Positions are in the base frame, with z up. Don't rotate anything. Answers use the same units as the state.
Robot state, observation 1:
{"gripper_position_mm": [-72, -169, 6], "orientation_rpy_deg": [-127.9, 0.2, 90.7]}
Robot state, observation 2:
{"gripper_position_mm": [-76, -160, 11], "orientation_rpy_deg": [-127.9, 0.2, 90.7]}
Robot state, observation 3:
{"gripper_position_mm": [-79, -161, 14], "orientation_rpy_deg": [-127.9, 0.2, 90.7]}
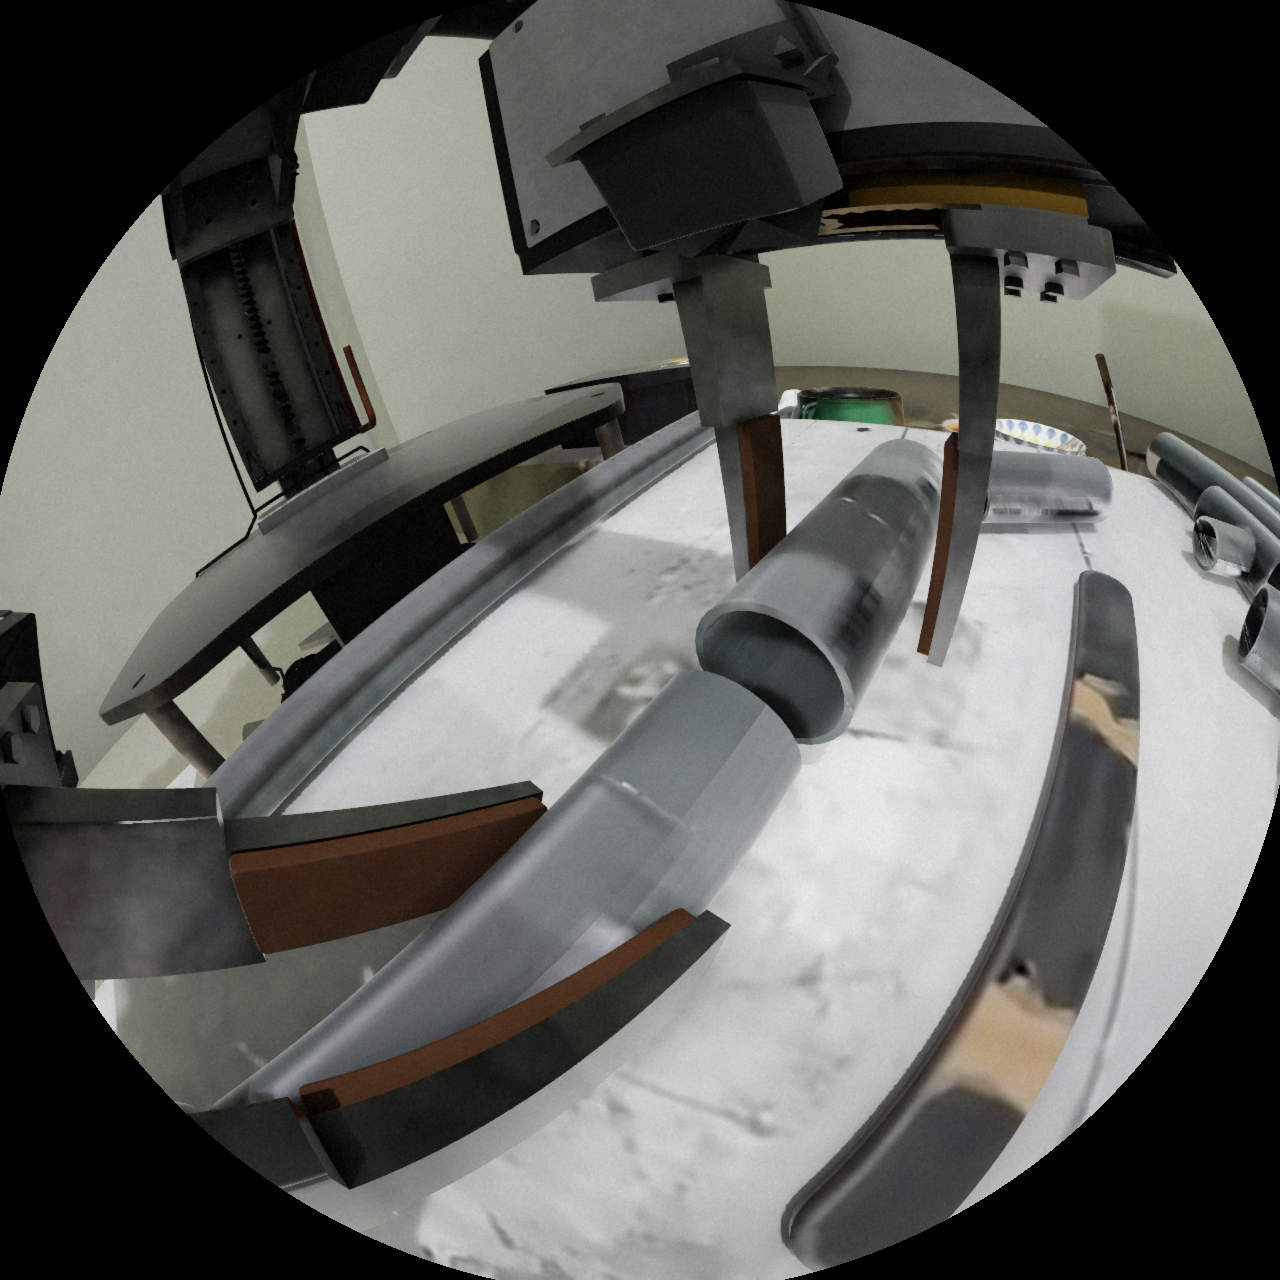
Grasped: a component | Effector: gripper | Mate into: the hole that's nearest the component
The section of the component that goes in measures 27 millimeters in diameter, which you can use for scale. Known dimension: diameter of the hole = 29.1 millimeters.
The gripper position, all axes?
[-79, -161, 14]
